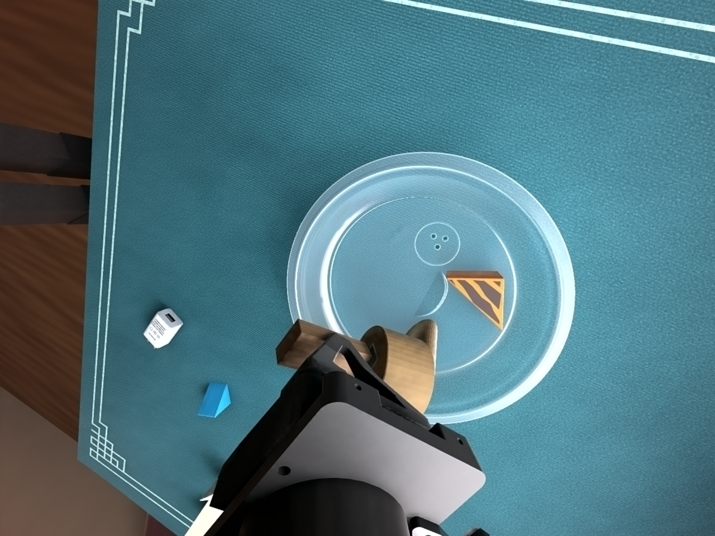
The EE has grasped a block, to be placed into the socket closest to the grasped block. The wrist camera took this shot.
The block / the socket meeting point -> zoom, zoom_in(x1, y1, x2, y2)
zoom_in(240, 310, 380, 450)
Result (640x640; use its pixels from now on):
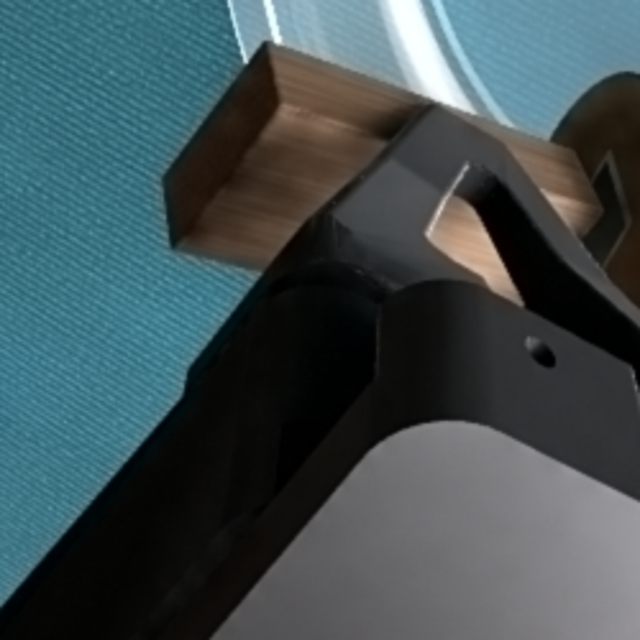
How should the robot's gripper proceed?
Swing the block's rear end 18° away from the camera, pivoting on its leading end. Move the block 1.6 mm down in the image. Then slide it straight in.
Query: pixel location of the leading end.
(539, 240)
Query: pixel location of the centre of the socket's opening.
(574, 261)
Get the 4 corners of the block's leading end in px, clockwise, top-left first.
(575, 148), (607, 212), (502, 334), (476, 265)
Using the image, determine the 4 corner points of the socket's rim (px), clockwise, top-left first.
(606, 158), (626, 226), (542, 366), (529, 292)
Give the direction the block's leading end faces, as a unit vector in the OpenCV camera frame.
[0.73, 0.40, 0.54]
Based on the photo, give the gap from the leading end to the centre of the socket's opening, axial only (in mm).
6.8 mm
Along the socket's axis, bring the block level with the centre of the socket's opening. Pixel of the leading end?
(576, 251)
